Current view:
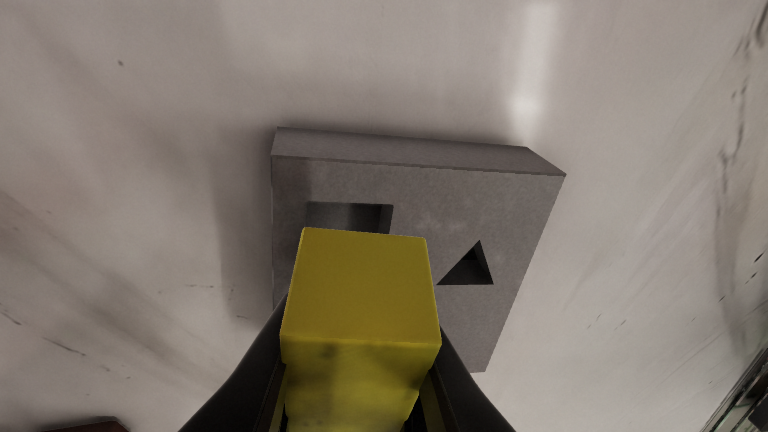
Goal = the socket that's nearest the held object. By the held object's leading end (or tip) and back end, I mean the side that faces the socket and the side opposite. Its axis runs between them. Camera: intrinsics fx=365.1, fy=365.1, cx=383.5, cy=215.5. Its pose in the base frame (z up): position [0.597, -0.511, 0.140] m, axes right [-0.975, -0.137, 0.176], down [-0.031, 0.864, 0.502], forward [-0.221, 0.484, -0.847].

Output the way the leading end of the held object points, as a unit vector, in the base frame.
[-0.13, -0.19, -0.97]
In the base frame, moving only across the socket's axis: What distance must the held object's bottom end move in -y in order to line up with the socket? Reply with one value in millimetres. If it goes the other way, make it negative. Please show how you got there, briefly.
Move right ≈ -2.2 mm, along [-0.98, -0.20, 0.00]
Move away from the camera ≈ 12.9 mm, along [-0.20, 0.98, 0.00]
y: -2.2 × -0.2 + 12.9 × 0.98 = 13.1 mm
Answer: -13.1
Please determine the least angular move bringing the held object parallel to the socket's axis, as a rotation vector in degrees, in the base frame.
[11, -7, 0]
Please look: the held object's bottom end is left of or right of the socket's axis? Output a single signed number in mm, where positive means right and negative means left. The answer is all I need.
2.2
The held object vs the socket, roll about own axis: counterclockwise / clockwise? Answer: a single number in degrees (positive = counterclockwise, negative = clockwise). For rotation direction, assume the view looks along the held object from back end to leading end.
1
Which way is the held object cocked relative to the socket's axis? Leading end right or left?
right
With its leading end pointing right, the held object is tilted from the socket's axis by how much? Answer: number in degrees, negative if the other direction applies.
9
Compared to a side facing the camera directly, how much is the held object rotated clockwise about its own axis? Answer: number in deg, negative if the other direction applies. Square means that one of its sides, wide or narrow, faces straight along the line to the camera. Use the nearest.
4
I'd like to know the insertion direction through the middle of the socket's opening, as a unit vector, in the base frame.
[0.00, 0.00, -1.00]
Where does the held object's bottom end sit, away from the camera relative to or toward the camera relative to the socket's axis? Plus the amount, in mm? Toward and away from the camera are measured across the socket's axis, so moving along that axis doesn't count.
toward, 12.9 mm
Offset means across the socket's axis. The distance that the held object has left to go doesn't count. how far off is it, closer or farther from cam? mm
closer, 12.9 mm
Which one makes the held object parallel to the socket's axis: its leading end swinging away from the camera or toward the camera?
away
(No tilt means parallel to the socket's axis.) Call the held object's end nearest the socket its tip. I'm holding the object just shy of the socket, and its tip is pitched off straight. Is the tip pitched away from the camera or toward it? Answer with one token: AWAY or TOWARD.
TOWARD
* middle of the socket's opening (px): (343, 270)
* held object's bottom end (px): (354, 303)
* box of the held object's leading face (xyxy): [302, 224, 426, 356]
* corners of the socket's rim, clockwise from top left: (304, 201), (394, 204), (373, 324), (300, 327)
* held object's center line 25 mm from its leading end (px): (350, 390)
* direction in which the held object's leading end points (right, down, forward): [-0.02, -0.65, 0.76]
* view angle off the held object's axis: 54°
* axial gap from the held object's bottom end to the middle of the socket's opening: 31.4 mm
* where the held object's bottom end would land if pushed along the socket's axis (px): (345, 242)
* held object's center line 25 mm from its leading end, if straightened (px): (366, 379)
